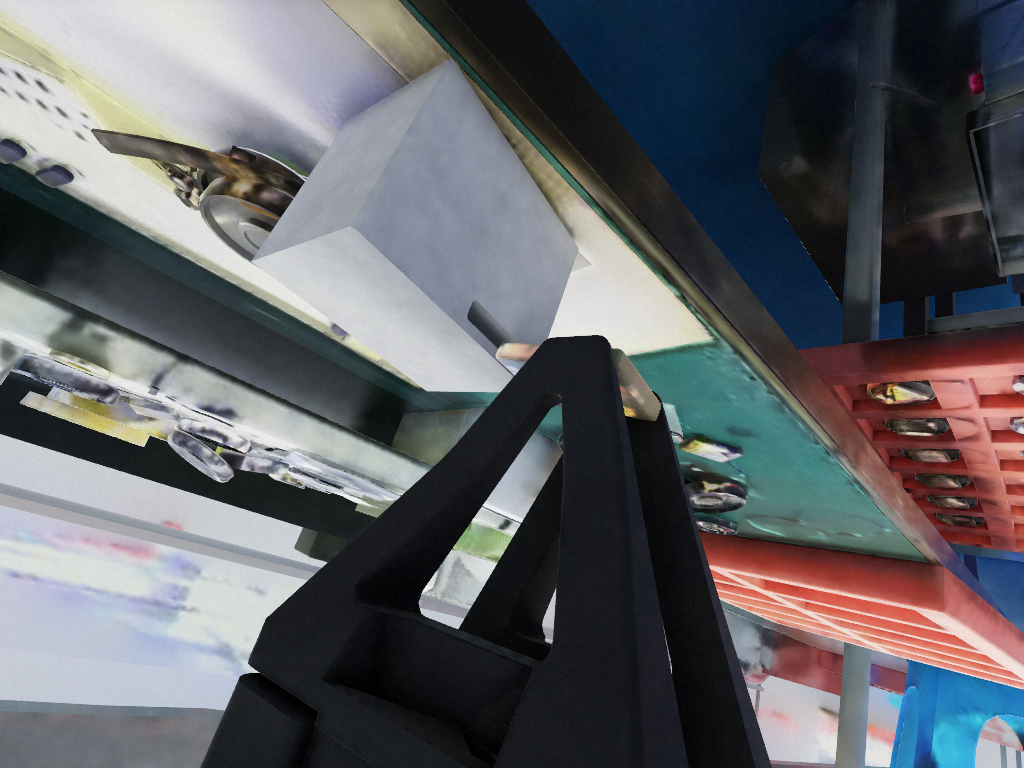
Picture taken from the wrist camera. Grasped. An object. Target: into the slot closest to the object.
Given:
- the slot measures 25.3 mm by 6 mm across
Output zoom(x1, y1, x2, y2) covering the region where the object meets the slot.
zoom(370, 210, 670, 510)
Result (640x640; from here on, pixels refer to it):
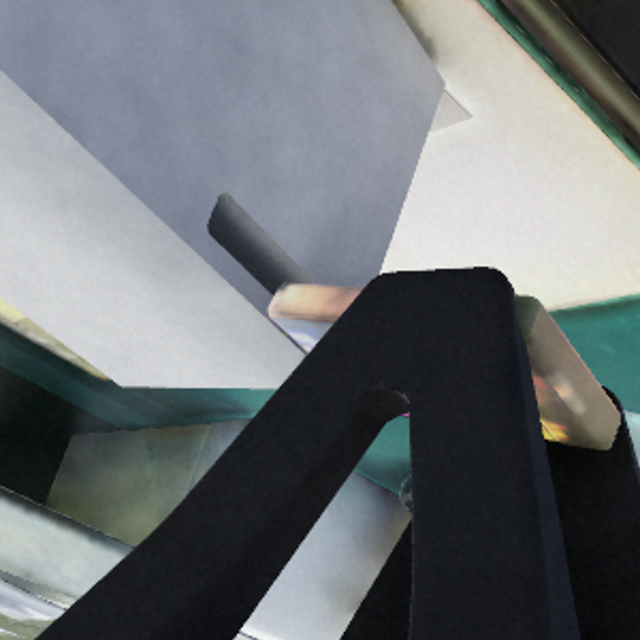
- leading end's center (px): (325, 350)
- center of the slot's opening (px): (276, 270)
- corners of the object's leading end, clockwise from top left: (277, 278), (381, 383), (368, 414), (261, 312)
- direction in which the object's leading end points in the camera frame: [-0.74, -0.10, 0.67]
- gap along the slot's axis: 6.2 mm
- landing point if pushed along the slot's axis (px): (286, 351)
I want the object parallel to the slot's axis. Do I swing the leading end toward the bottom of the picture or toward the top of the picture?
down
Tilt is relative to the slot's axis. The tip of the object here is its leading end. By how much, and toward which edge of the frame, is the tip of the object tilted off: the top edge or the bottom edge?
5° toward the top edge
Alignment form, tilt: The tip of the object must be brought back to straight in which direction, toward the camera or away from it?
The tip must be brought back 3° toward the camera.
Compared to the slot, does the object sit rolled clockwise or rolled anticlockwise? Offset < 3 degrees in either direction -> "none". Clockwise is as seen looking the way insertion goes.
none
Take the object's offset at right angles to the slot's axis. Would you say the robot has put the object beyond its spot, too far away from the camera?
Yes
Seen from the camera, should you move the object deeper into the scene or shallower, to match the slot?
Shallower
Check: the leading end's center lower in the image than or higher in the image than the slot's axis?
lower
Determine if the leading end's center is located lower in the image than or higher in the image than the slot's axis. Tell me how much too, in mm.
10.0 mm lower
